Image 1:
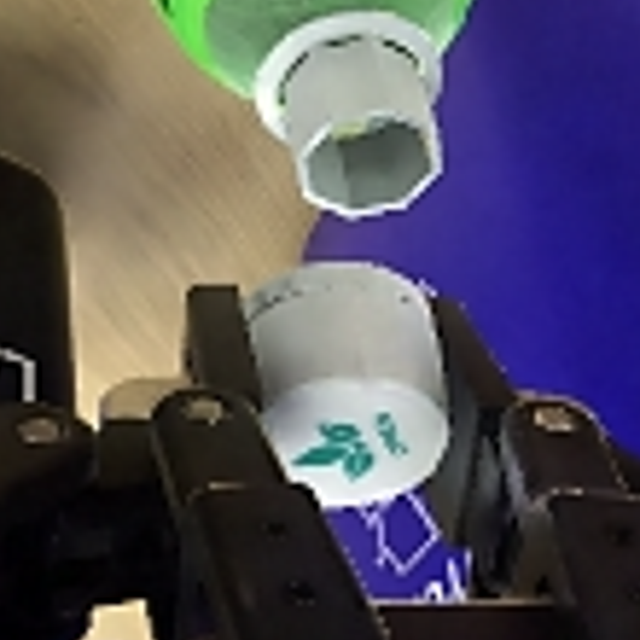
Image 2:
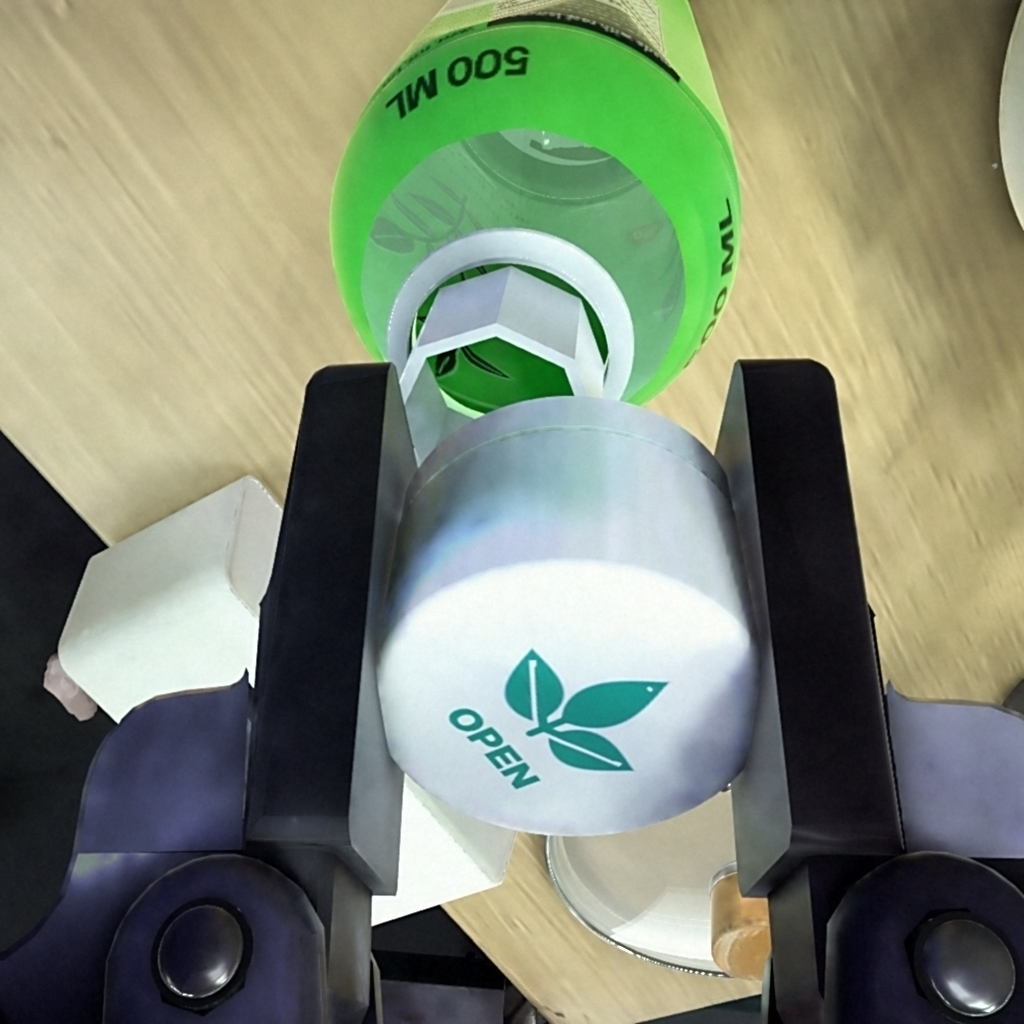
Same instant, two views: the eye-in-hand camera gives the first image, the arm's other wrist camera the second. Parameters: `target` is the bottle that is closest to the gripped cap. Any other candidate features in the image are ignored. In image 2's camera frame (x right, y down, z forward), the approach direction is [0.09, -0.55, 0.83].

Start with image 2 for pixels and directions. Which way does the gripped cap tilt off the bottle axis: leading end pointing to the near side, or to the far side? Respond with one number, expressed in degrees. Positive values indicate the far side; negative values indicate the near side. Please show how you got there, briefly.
Leading end at (568, 537)
20 mm back along its center line: (569, 712)
If it were straight, that would be at (554, 696)
The difference has a component of 13.8 px to the far side
At about 10.1 px/mm, that's 13.8 / 10.1 = 1.4 mm
Its tail end leans asin(1.4 / 20) = 4° that way, so its leading end points to the near side
Final answer: -4

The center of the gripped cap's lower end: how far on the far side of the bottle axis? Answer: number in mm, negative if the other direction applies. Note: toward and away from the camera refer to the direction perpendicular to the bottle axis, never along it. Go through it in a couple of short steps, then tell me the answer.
Image 2: leading end at (568, 537), bottle at (493, 422)
Image 1: leading end at (329, 332), bottle at (369, 165)
Let g be the gap along the axis, d the offset away from image 2's camera, and s the offset to the right in image 2
s ≈ 9.1 mm
In image 2 it looks 8.3 mm out along the axis: 0.49 g + 0.87 d - 0.07 s = 8.3
In image 1 it looks 22.0 mm out along the axis: 0.72 g - 0.6 d - 0.35 s = 22.0
Solving: g = 29.6 mm, d = -6.4 mm
Final answer: -6.4

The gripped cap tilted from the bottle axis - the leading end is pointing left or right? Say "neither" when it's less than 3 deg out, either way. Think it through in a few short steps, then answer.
Leading end at (568, 537)
20 mm back along its center line: (569, 712)
If it were straight, that would be at (554, 696)
The difference has a component of 17.9 px right
At about 13.8 px/mm, that's 17.9 / 13.8 = 1.3 mm
Its tail end leans asin(1.3 / 20) = 4° that way, so its leading end points left
Final answer: left
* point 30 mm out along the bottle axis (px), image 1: (404, 314)
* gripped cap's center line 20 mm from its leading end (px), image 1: (344, 445)
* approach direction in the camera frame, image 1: [-0.05, -0.81, 0.59]
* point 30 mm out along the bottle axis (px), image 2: (457, 582)
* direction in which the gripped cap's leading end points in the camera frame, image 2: [0.04, -0.62, 0.79]
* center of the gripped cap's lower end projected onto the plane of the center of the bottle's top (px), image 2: (581, 384)
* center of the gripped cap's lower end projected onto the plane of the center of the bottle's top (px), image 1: (302, 185)
